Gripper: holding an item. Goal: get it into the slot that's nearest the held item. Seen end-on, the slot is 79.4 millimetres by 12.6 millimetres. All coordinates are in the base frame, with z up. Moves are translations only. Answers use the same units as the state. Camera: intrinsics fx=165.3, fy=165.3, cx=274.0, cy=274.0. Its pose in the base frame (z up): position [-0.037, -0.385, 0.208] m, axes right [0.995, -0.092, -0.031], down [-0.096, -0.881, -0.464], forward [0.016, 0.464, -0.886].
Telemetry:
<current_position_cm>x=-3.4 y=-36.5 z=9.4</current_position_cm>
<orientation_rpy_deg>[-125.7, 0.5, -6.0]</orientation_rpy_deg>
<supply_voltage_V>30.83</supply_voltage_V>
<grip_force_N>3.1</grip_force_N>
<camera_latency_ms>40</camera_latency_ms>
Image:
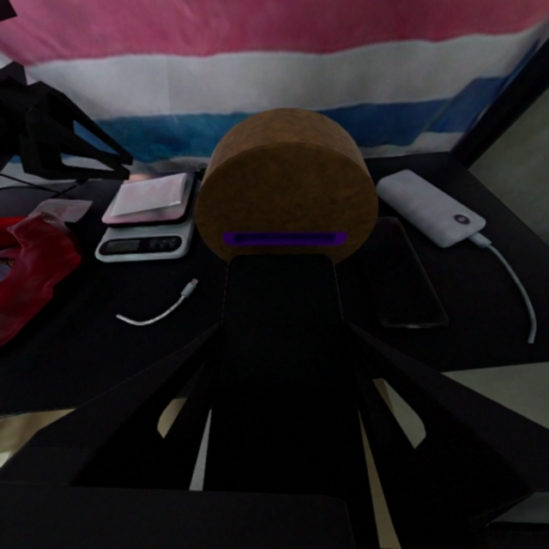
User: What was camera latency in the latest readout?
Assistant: 40 ms

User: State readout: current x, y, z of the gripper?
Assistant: x=-3.4 y=-36.5 z=9.4

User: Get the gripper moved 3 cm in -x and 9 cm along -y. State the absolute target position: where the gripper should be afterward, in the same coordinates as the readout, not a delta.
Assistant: x=-6.4 y=-45.5 z=9.4

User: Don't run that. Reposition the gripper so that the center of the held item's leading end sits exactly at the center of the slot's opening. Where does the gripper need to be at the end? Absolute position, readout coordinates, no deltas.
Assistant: x=-2.9 y=-35.0 z=9.5
